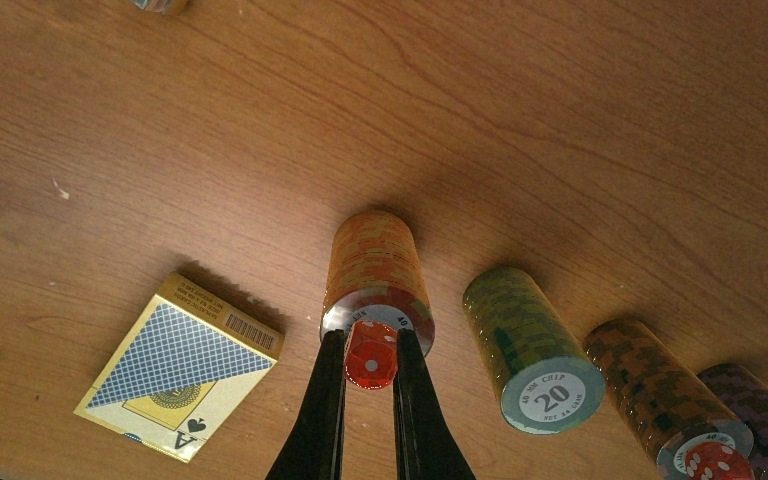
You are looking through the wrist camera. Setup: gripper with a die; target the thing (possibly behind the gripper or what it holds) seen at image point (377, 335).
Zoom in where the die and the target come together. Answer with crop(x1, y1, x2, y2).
crop(230, 170, 500, 440)
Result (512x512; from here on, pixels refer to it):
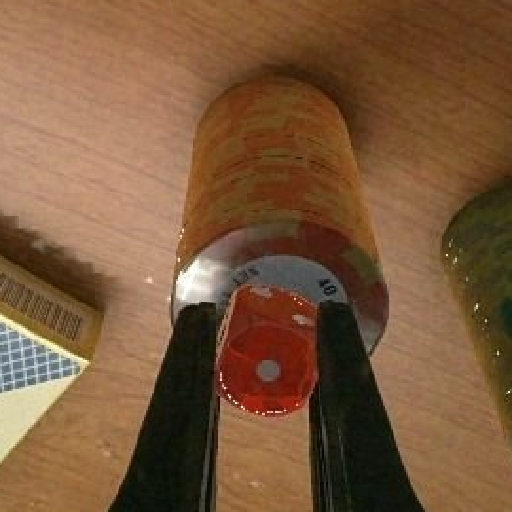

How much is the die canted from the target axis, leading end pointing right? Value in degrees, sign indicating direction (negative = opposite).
-0.7

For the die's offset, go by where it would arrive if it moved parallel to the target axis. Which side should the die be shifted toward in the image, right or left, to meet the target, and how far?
Right, 2.5 mm

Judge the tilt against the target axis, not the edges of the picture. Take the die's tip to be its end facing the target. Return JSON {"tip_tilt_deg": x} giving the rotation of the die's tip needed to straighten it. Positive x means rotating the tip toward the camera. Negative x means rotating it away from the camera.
{"tip_tilt_deg": 14.7}

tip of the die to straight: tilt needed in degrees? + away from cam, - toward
-14.7°
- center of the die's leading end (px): (266, 328)
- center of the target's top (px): (280, 313)
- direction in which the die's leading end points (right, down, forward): [-0.05, -0.18, 0.98]
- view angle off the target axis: 37.5°
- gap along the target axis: 4.0 mm
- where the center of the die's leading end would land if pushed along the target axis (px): (266, 314)
